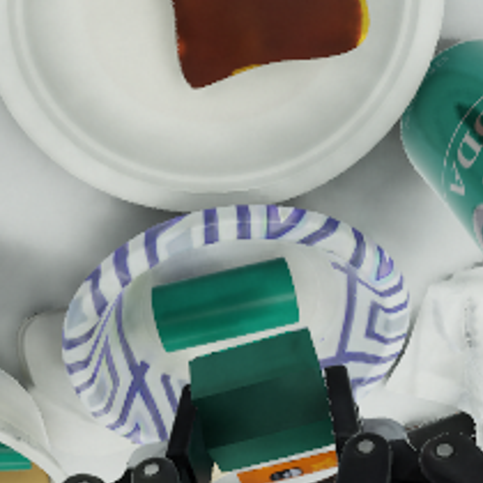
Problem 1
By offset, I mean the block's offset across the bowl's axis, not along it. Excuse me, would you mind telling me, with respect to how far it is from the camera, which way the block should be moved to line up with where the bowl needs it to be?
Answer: Farther from the camera
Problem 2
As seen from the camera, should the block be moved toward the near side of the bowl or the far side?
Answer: far
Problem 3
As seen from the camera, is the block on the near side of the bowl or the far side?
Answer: near
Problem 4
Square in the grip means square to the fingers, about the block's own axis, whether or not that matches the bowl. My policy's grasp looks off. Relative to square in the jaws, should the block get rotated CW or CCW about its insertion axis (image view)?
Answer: CW
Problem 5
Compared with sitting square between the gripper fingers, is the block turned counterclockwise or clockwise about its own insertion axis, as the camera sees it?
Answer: Counterclockwise
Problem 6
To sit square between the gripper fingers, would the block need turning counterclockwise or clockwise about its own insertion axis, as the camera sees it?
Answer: Clockwise
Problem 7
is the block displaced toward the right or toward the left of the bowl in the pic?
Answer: toward the right
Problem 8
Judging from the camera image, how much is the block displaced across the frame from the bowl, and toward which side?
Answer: 5.5 mm toward the right
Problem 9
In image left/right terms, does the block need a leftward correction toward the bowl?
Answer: Yes
